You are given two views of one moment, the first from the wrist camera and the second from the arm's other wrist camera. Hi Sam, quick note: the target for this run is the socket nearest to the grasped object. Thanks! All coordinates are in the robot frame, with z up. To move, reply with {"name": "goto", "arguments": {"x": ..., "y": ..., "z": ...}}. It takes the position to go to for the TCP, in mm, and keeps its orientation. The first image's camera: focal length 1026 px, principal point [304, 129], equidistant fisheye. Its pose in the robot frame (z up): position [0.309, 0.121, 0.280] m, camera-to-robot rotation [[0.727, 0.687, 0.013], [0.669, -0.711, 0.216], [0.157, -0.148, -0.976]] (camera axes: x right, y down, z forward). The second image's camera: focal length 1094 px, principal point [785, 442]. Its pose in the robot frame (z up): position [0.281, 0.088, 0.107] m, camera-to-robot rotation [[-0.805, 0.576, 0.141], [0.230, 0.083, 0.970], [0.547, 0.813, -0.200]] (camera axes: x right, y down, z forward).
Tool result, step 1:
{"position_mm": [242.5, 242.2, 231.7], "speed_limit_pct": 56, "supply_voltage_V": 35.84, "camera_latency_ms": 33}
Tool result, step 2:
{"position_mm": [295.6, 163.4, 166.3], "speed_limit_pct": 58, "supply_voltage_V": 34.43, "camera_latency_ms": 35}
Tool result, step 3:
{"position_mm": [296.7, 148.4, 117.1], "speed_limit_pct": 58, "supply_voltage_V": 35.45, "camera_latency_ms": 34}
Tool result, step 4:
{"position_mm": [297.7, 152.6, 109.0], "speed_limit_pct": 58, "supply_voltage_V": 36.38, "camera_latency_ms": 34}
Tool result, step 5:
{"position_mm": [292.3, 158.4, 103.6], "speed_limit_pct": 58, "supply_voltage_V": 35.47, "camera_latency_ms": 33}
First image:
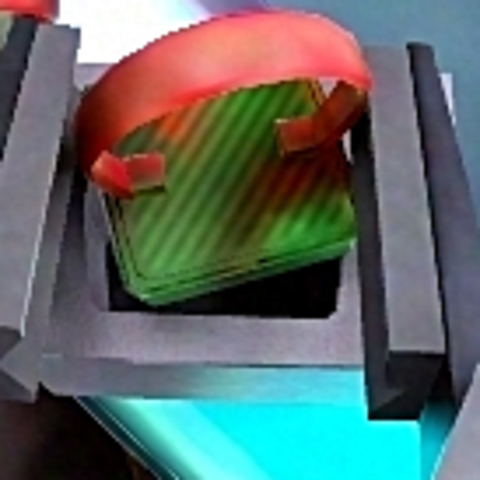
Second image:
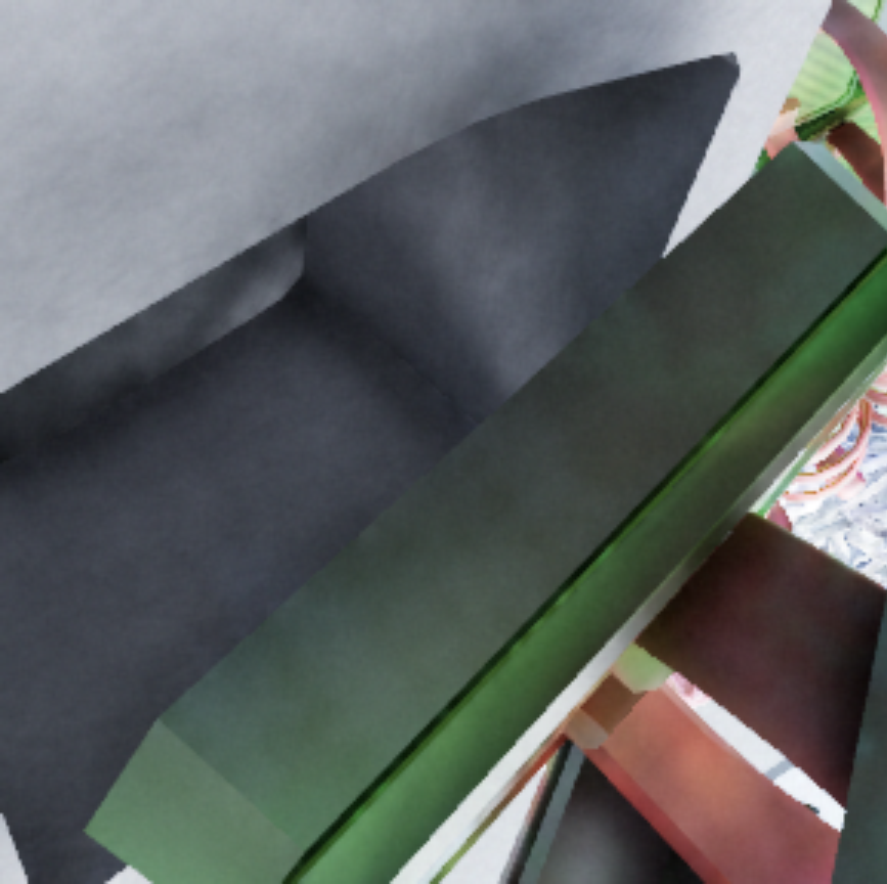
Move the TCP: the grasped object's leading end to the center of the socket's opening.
{"name": "goto", "arguments": {"x": 295.4, "y": 154.9, "z": 99.1}}
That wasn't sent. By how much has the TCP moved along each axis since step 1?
[49.8, -83.8, -128.1]
